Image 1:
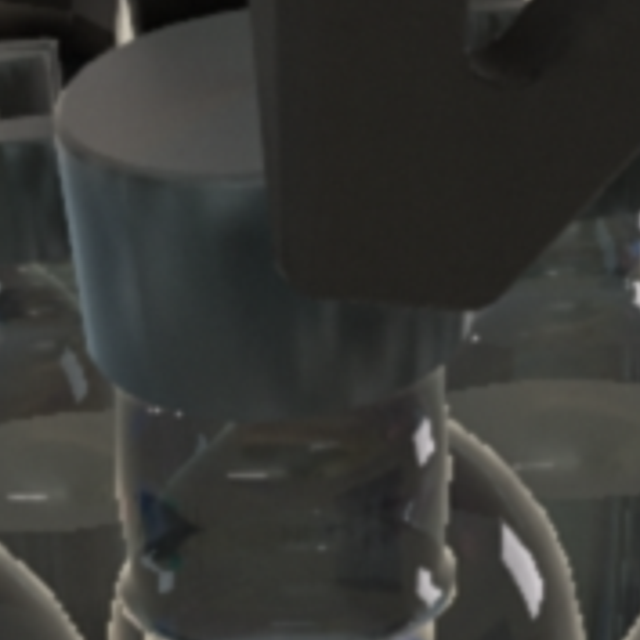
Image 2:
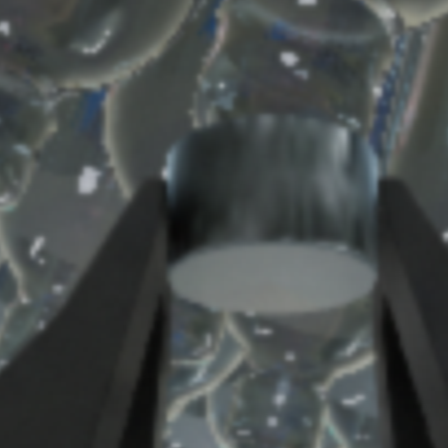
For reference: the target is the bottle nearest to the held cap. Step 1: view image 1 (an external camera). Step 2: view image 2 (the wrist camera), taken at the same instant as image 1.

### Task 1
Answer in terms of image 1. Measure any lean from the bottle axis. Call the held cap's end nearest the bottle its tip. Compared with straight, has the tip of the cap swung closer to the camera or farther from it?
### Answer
farther
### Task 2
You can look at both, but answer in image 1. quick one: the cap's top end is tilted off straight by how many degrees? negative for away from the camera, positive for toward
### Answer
+16°
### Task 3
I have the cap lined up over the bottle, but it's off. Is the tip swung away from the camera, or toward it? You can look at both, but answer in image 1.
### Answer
Away from the camera.
